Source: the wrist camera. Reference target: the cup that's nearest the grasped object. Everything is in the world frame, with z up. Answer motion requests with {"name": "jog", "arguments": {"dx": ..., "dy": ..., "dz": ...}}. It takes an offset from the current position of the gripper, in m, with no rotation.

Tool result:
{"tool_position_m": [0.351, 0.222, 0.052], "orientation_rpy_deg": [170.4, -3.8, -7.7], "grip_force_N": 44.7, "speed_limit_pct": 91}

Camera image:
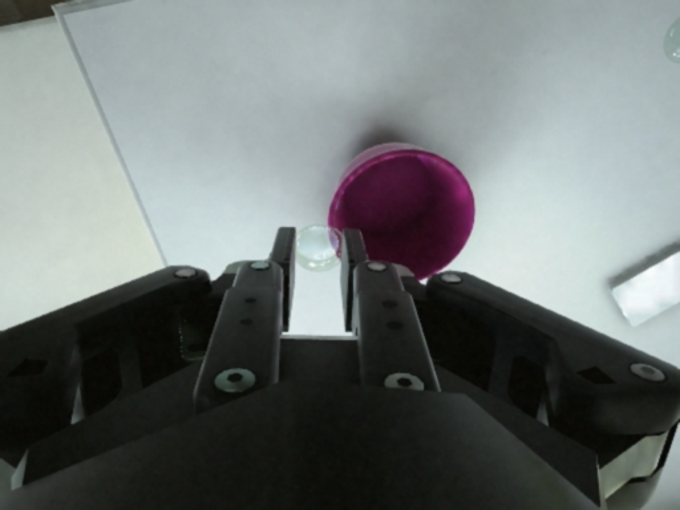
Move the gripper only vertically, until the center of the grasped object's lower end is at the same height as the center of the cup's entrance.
{"name": "jog", "arguments": {"dx": 0.000, "dy": 0.000, "dz": -0.016}}
